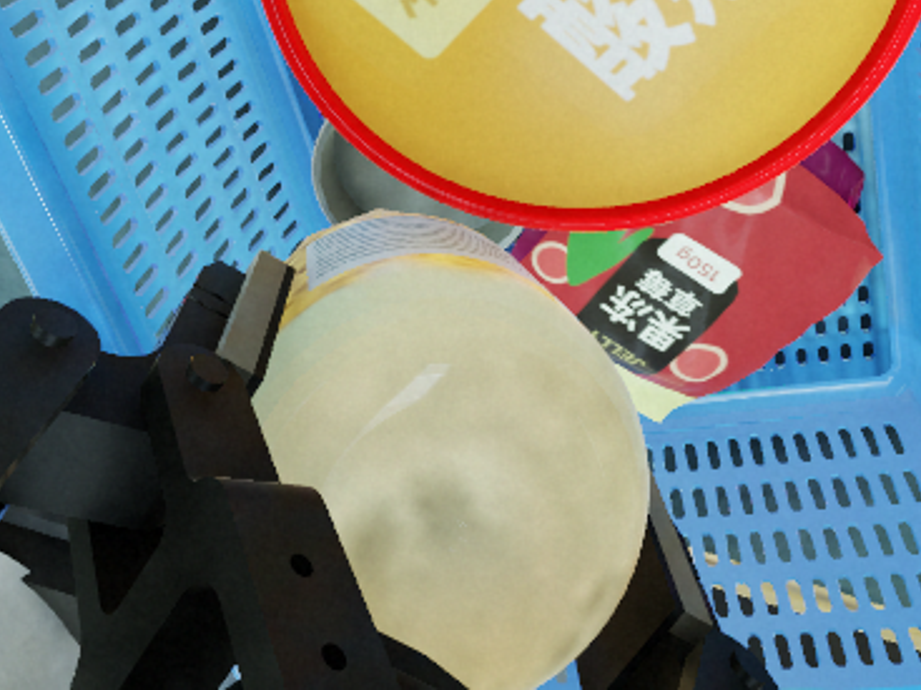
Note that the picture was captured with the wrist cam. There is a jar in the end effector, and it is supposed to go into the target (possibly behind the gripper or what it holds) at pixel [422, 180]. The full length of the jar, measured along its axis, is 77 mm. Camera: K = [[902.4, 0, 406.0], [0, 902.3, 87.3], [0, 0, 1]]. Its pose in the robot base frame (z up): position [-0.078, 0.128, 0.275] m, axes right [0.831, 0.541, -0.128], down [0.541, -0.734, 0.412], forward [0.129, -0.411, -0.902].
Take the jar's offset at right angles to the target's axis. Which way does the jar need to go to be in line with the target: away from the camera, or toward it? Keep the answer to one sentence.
It needs to go away from the camera.
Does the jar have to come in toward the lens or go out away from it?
out
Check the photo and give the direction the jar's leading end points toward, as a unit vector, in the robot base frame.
[0.01, -0.45, -0.90]
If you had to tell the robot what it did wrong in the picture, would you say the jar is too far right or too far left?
I'd say it's too far right.
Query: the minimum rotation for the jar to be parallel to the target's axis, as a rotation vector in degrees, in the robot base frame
[26, 0, 0]
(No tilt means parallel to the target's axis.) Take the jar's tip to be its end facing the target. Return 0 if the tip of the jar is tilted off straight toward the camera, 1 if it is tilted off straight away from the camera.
1
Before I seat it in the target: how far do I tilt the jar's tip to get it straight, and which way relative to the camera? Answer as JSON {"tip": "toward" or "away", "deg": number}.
{"tip": "toward", "deg": 25}
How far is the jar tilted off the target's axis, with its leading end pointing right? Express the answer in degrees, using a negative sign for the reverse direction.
-10
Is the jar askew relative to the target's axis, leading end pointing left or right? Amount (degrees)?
10° left
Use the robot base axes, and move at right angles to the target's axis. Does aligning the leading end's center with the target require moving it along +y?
no
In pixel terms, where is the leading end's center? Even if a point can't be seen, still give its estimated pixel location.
[390, 350]
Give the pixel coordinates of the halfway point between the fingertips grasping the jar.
[428, 402]
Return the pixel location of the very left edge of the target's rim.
[320, 157]
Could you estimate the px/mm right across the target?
3.3
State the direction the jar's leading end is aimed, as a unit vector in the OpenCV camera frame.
[-0.12, -0.04, 0.99]
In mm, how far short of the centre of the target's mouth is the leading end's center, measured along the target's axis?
82.4 mm
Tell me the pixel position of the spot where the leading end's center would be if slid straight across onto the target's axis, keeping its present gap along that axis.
[381, 366]
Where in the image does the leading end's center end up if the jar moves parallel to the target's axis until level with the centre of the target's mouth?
[429, 167]
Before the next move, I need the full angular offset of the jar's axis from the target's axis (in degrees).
26
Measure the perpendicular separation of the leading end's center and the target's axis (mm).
5.2
